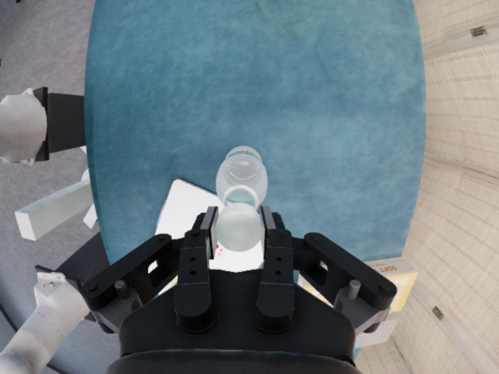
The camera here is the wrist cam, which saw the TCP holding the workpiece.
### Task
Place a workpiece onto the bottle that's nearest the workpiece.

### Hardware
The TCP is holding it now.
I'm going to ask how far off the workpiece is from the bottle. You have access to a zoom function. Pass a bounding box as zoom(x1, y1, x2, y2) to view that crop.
zoom(190, 160, 290, 260)
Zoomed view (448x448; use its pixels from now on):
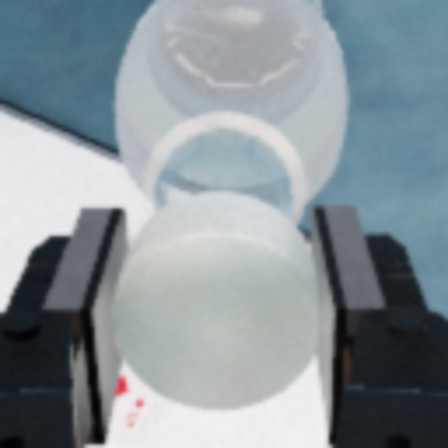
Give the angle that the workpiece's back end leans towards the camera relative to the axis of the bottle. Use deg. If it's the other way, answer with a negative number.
-3
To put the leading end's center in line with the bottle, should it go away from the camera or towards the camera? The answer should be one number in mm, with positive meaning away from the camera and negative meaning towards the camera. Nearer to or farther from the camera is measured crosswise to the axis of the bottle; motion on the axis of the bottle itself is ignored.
-4
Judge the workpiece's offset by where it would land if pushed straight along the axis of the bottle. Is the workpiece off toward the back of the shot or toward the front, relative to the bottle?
Toward the back
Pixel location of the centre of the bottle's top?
[222, 224]
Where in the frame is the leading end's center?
[219, 277]
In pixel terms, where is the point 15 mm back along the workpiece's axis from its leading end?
[217, 323]
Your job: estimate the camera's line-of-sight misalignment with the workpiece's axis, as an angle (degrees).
28 degrees
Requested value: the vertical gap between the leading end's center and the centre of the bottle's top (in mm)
14 mm
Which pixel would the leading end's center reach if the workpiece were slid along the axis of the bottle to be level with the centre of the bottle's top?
[221, 244]
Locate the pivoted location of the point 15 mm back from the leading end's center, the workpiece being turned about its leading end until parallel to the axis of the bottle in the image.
[217, 318]
